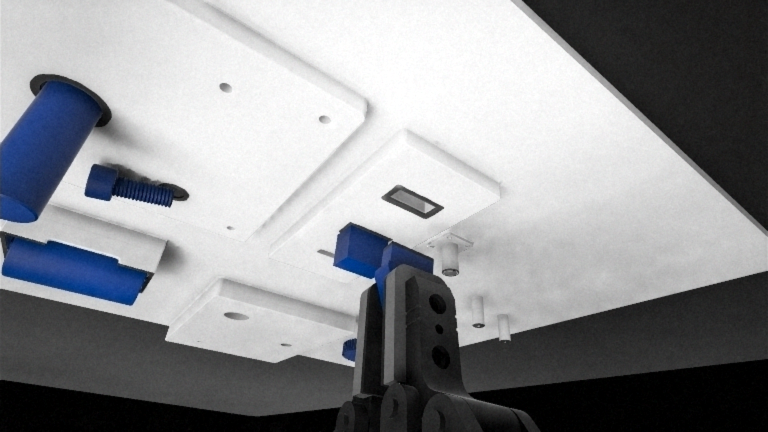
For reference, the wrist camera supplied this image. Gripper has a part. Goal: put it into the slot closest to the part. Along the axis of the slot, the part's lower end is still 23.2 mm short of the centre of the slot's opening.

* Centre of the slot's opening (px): (413, 203)
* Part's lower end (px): (408, 253)
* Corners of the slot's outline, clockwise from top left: (388, 197), (399, 189), (437, 208), (425, 215)
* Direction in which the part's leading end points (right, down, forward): [0.11, -0.77, 0.63]
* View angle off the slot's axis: 56 degrees
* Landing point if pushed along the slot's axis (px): (410, 202)

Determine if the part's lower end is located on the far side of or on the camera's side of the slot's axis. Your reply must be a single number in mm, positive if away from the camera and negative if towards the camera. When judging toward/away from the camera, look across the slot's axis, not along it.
-0.1

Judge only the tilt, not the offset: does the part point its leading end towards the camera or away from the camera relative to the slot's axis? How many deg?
7 degrees away

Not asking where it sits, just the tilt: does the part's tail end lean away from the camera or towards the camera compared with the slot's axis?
Towards

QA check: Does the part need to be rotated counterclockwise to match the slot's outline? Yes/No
No

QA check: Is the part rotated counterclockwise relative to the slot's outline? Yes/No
Yes

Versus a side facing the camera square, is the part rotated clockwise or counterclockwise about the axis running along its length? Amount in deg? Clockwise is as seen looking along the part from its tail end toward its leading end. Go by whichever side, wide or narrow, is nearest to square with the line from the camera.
30 degrees clockwise
